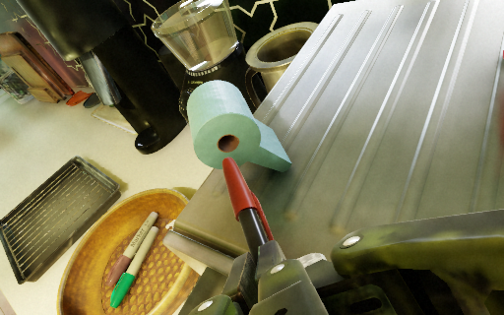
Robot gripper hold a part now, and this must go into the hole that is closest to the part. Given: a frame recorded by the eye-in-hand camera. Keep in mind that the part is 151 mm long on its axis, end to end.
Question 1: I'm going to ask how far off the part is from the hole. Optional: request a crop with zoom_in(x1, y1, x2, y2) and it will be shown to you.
zoom_in(160, 90, 290, 220)
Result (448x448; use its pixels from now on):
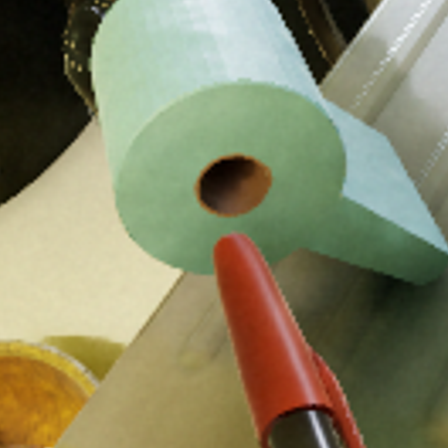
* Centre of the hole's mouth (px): [234, 185]
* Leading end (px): [232, 247]
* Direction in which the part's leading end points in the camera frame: [-0.29, -0.65, 0.70]
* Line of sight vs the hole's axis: 36.7 deg
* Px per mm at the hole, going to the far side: 4.9
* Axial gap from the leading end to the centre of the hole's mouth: 12.8 mm
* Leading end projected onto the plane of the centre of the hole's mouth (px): [217, 199]
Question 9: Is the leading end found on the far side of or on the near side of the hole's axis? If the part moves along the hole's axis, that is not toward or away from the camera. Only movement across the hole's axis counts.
Far side
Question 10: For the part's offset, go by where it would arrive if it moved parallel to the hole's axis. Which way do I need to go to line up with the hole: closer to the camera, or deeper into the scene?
Closer to the camera.
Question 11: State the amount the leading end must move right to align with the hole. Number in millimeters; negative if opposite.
3.3
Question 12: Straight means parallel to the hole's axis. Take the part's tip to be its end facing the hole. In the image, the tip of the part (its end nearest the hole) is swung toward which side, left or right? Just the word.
left
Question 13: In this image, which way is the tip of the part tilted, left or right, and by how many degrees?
Left, 1.8 degrees
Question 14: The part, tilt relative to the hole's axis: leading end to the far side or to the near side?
Near side
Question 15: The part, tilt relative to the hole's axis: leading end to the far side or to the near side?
Near side
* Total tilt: 4.8 deg
